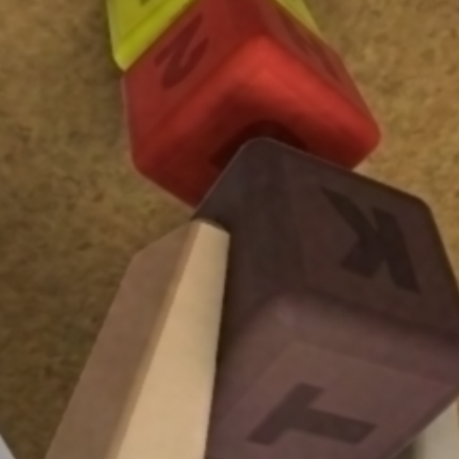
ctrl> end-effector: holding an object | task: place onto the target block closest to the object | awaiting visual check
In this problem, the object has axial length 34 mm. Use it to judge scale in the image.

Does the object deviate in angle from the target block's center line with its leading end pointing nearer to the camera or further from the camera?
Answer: nearer
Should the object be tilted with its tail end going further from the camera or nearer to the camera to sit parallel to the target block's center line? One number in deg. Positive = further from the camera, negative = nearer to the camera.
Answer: -4.9
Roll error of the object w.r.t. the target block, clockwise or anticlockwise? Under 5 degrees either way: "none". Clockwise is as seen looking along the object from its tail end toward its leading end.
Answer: anticlockwise
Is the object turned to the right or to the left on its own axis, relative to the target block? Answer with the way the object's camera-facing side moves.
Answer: left
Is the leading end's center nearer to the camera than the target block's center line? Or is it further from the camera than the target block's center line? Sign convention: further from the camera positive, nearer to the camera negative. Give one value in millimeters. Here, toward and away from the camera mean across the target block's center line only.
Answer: 1.6
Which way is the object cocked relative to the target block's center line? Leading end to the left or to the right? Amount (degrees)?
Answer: right, 6.2 degrees
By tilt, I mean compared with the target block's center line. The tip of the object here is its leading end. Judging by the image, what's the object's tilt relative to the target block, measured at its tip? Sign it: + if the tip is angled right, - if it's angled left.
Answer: 6.2°
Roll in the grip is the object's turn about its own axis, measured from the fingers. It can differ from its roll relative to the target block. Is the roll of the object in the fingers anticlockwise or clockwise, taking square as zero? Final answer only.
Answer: anticlockwise
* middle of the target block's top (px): [263, 157]
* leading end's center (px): [287, 233]
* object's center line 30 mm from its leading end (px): [317, 391]
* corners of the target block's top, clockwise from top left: [133, 170], [264, 42], [386, 144], [262, 256]
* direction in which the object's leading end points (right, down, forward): [-0.14, -0.63, 0.77]
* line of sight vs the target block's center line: 36.0 degrees
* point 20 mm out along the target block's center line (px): [287, 227]
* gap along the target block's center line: 19.6 mm
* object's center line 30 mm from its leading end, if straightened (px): [336, 373]
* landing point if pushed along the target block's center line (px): [264, 164]
